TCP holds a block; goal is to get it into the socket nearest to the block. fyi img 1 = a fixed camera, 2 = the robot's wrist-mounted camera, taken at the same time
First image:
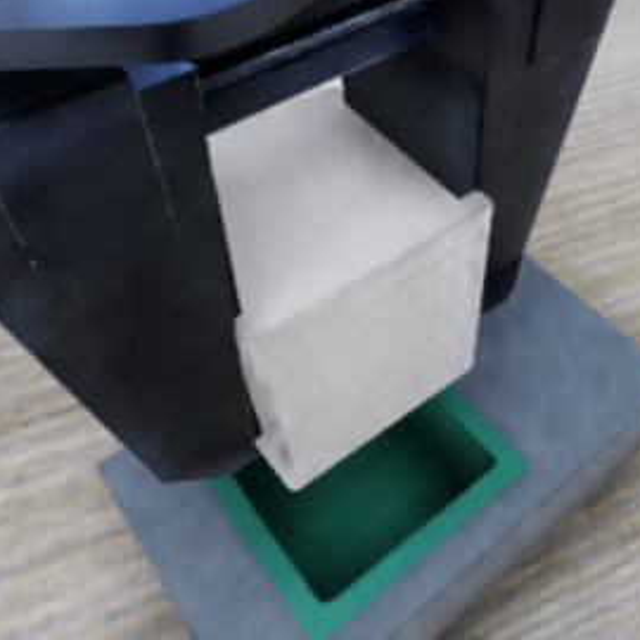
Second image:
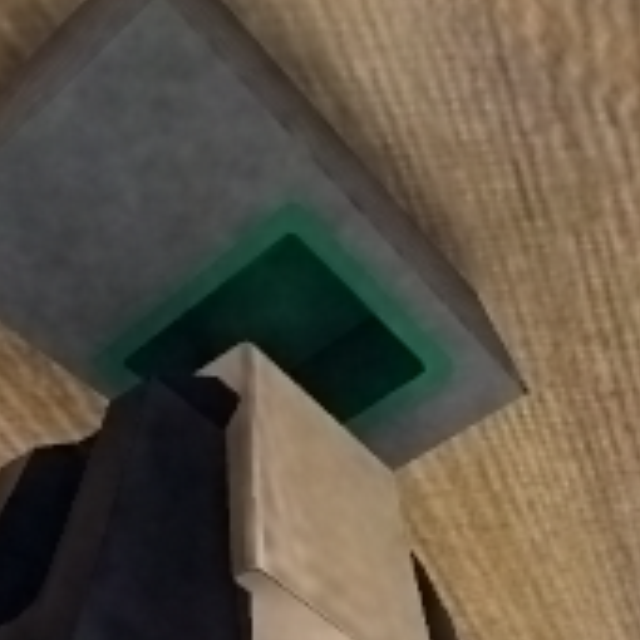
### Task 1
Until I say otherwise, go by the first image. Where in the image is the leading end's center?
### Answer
(323, 354)
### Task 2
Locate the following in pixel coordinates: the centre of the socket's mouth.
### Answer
(349, 449)
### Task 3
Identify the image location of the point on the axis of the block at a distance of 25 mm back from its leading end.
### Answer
(307, 222)
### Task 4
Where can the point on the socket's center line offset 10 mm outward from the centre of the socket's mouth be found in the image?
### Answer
(346, 417)
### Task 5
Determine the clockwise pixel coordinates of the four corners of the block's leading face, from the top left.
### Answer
(176, 342), (347, 247), (475, 367), (290, 497)
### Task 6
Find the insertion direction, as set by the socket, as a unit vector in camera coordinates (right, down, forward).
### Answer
[0.02, 0.64, 0.77]
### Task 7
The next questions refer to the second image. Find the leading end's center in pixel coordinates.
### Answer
(234, 464)
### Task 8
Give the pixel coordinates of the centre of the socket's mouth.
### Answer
(276, 365)
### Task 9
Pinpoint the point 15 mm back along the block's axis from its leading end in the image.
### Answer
(236, 564)
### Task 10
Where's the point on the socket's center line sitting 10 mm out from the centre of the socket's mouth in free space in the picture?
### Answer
(285, 415)
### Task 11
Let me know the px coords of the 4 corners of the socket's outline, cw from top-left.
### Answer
(118, 362), (291, 229), (429, 369), (265, 472)
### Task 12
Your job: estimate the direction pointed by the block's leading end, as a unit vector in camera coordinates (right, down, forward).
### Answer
[0.01, -0.61, 0.79]
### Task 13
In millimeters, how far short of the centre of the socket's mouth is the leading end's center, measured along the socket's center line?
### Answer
14.8 mm
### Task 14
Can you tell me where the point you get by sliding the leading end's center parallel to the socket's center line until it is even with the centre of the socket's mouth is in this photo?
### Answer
(227, 386)
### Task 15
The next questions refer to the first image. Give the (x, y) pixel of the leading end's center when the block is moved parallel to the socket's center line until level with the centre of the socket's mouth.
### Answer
(330, 406)
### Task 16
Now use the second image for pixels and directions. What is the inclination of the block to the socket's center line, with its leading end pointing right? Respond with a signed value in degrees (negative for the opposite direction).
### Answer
4
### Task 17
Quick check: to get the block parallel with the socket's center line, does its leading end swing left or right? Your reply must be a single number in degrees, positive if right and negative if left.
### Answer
-4
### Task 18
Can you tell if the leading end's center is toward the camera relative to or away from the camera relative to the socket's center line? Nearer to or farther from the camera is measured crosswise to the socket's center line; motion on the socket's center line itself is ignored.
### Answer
away
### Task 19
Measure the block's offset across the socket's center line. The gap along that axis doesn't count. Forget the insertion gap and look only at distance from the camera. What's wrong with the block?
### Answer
Too far from the camera.
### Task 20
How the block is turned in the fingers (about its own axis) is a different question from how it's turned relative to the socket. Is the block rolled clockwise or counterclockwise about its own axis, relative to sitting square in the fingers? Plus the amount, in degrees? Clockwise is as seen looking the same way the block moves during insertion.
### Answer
clockwise, 1°
